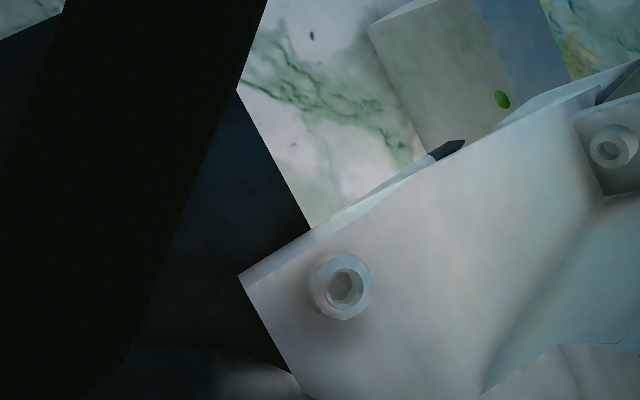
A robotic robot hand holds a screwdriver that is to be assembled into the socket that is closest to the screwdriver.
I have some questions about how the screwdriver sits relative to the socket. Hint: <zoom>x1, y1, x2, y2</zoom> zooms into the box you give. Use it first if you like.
<zoom>390, 10, 570, 190</zoom>
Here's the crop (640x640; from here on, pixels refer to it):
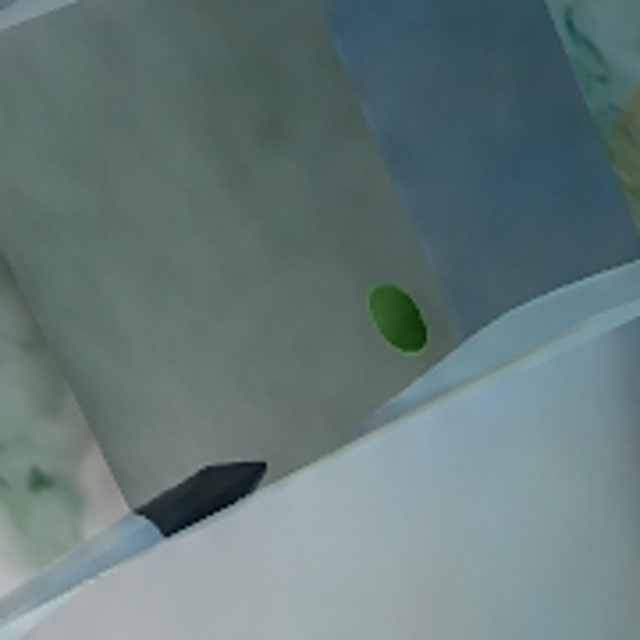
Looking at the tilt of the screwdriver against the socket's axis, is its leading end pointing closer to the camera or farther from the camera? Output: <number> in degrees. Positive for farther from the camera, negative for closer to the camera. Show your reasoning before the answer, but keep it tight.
Leading end at [263, 465]
10 mm back along its center line: [185, 517]
If it were straight, that would be at [176, 525]
The difference has a component of 9.7 px closer to the camera
At about 5.34 px/mm, that's 9.7 / 5.34 = 1.8 mm
Its back end leans asin(1.8 / 10) = 10° that way, so its leading end points farther from the camera
So: 10
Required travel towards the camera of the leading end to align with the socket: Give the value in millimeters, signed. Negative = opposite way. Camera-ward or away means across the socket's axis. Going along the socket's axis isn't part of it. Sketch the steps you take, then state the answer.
Leading end at [263, 465], socket at [398, 318]
Gap along the axis ≈ 19.6 mm
Pushed straight in, it lands at [427, 353]
Its miss has a component of 4.0 px closer to the camera
Scale that way ≈ 6.53 px/mm
Offset = 4.0 / 6.53 = 0.6 mm
So: -0.6
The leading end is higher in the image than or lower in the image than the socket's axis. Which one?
lower
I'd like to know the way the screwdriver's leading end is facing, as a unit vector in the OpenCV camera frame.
[0.76, -0.48, 0.43]
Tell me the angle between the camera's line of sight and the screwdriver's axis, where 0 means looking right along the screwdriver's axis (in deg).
51
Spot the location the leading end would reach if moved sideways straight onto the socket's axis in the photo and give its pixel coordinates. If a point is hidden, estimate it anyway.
[233, 429]
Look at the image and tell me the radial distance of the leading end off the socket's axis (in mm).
4.1
